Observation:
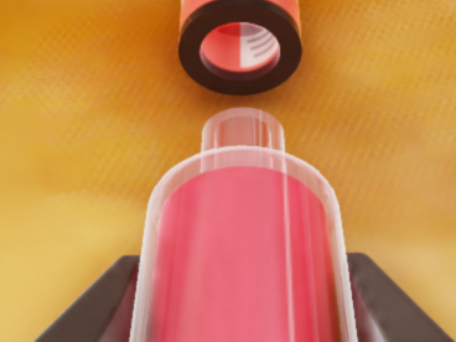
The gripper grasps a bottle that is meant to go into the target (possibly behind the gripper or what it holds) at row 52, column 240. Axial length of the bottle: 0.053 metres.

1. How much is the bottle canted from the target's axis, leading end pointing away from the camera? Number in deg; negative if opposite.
0

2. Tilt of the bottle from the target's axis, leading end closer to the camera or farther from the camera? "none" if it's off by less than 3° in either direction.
none

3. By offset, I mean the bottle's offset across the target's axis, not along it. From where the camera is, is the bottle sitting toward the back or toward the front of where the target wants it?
back

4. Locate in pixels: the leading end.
(242, 135)

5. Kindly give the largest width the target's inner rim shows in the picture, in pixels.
80

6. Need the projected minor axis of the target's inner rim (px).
59

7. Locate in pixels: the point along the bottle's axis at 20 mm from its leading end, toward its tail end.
(243, 242)

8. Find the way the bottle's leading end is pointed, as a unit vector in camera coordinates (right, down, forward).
[0.01, -0.67, 0.74]

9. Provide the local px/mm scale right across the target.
5.7

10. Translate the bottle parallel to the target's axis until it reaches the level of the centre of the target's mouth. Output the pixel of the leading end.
(242, 59)

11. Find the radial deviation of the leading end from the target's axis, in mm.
2
